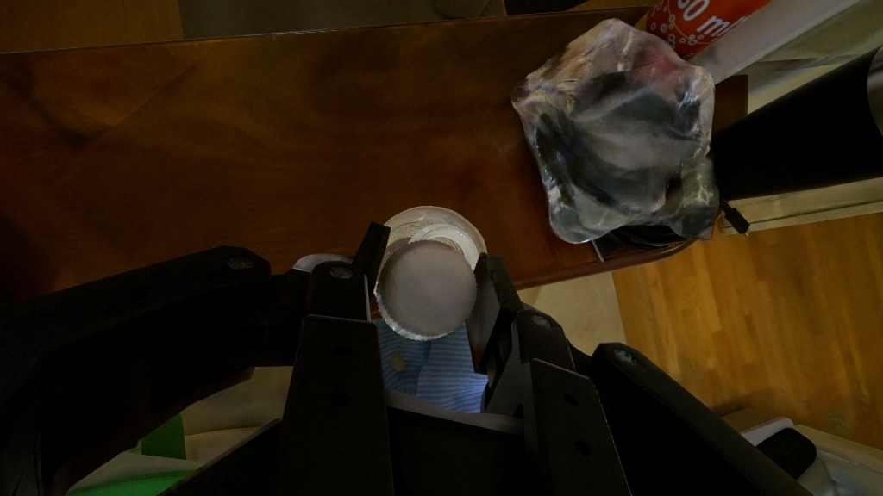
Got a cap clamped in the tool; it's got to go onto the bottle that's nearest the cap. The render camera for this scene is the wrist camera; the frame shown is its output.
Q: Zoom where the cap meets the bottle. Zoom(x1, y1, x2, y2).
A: zoom(320, 180, 520, 380)
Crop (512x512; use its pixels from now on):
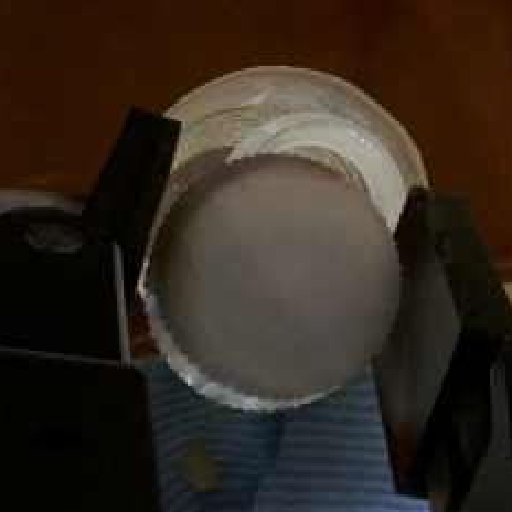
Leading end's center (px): (262, 292)
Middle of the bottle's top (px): (326, 202)
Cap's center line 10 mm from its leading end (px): (274, 278)
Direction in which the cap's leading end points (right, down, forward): [-0.19, 0.28, 0.94]
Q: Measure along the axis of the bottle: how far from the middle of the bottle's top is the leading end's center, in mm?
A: Hard to tell from nearly end-on: probably 5 to 21 mm. A side view would settle it.
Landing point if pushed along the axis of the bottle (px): (248, 290)
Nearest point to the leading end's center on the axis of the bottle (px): (350, 193)
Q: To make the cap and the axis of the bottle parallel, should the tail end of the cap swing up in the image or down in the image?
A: Down
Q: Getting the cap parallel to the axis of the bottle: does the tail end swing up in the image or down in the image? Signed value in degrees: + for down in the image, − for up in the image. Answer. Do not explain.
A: 11
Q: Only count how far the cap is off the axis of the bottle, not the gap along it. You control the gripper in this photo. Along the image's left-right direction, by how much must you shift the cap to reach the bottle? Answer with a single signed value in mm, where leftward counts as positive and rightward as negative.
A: -11.7 mm
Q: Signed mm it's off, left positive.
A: 11.7 mm
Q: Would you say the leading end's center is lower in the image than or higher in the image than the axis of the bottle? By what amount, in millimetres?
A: 13.1 mm lower
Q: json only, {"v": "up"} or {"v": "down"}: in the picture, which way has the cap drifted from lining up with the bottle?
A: {"v": "down"}
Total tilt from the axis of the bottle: 11°
